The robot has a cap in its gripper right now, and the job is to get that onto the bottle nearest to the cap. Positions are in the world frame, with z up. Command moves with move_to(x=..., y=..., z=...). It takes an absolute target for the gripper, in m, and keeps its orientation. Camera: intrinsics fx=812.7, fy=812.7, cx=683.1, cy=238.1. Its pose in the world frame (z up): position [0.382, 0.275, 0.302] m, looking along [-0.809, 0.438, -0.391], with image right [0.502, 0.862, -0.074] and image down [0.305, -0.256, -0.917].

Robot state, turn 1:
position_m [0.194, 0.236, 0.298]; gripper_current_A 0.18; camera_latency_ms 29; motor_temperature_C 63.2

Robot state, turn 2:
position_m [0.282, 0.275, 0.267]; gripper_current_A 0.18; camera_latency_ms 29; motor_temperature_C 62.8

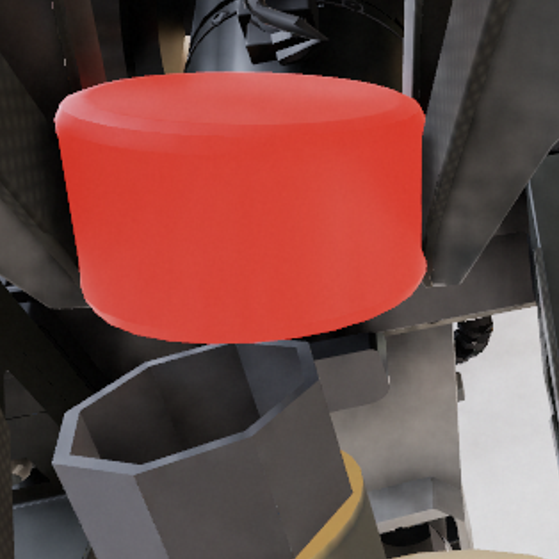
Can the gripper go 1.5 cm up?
move_to(x=0.282, y=0.275, z=0.282)
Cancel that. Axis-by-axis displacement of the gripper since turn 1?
[0.088, 0.039, -0.031]
